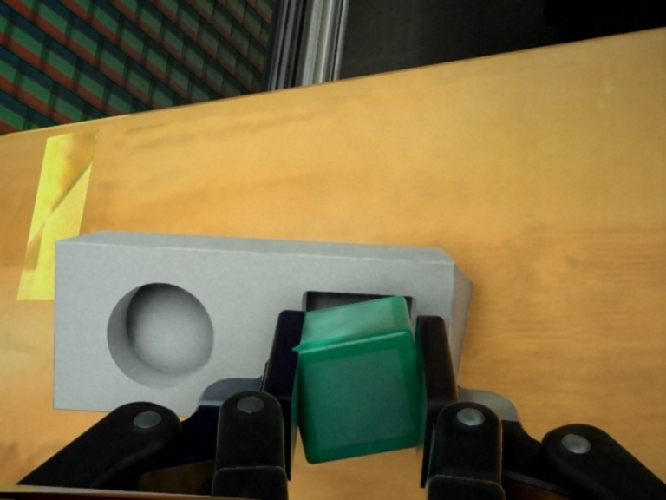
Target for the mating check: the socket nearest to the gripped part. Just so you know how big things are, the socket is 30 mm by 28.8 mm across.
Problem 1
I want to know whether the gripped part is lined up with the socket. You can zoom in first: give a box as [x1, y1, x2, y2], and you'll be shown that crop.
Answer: [220, 270, 440, 490]
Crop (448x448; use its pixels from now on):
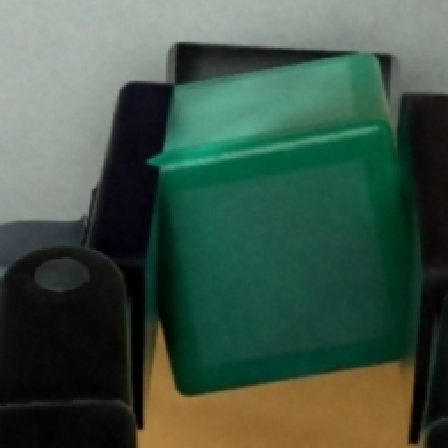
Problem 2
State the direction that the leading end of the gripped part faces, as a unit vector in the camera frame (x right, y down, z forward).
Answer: [0.03, -0.21, 0.98]
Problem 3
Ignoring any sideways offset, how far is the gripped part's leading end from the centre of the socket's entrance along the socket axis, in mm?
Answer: Hard to tell from nearly end-on: probably 0 to 15 mm. A look from the side would help.
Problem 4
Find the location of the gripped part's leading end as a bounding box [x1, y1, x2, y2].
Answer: [147, 47, 414, 293]
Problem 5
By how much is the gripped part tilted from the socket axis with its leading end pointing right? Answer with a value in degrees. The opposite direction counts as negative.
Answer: 0
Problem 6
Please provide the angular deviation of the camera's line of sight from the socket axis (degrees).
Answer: 13
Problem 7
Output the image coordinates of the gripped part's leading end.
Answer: (282, 172)
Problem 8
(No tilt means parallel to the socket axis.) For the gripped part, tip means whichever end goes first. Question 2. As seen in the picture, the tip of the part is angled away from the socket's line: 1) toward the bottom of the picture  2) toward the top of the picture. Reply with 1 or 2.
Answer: 2
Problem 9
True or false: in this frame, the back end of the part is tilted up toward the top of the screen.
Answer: False
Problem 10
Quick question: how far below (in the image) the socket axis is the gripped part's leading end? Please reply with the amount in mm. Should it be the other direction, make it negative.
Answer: 0
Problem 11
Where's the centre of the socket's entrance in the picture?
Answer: (278, 158)
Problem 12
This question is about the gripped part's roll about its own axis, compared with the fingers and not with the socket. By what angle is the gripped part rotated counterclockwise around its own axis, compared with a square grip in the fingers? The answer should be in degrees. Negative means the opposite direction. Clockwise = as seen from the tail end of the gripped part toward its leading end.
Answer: 14
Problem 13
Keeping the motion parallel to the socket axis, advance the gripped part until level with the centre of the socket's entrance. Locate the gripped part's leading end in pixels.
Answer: (282, 157)
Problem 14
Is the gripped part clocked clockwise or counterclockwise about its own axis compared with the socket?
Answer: Counterclockwise
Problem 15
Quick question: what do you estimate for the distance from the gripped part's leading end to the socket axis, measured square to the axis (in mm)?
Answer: 1
